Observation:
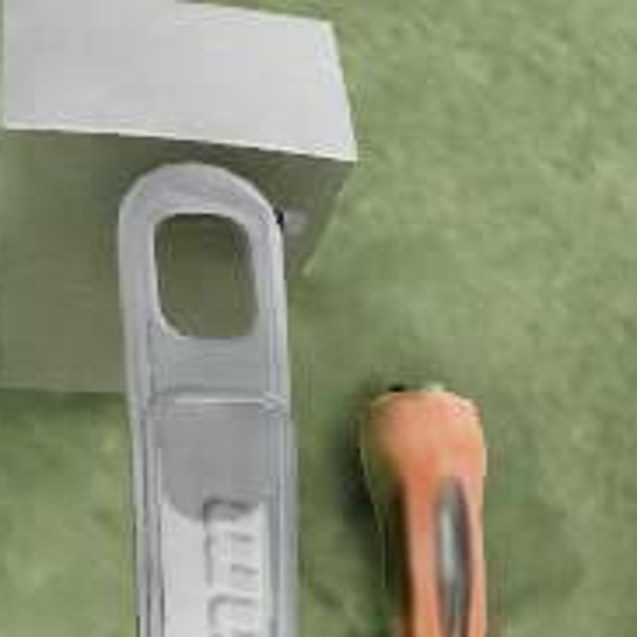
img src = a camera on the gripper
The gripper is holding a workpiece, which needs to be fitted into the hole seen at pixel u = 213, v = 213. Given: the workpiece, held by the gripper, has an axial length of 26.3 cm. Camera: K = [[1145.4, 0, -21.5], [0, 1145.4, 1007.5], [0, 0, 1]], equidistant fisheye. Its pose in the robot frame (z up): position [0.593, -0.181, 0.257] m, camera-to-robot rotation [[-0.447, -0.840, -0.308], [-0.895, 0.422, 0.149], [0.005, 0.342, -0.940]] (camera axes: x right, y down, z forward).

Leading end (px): (193, 167)
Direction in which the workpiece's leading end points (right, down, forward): [-0.01, -0.98, -0.20]
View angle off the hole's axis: 50 degrees
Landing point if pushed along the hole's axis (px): (191, 146)
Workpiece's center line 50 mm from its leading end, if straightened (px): (211, 439)
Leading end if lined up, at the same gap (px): (215, 234)
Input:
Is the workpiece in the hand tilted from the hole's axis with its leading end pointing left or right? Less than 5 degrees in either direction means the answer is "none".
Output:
none
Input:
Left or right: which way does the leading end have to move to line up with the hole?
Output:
Right
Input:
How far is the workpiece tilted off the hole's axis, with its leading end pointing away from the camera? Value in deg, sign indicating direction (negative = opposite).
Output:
-11
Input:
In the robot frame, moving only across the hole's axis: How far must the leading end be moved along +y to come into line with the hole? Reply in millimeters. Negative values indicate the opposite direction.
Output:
-3.2
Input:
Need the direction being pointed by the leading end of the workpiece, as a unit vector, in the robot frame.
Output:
[0.89, -0.43, -0.15]
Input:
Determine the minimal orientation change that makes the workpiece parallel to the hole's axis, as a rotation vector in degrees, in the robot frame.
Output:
[5, 10, -2]
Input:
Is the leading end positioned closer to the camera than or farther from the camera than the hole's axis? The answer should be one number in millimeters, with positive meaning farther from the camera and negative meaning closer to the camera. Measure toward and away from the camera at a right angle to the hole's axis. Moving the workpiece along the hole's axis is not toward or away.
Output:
-17.6
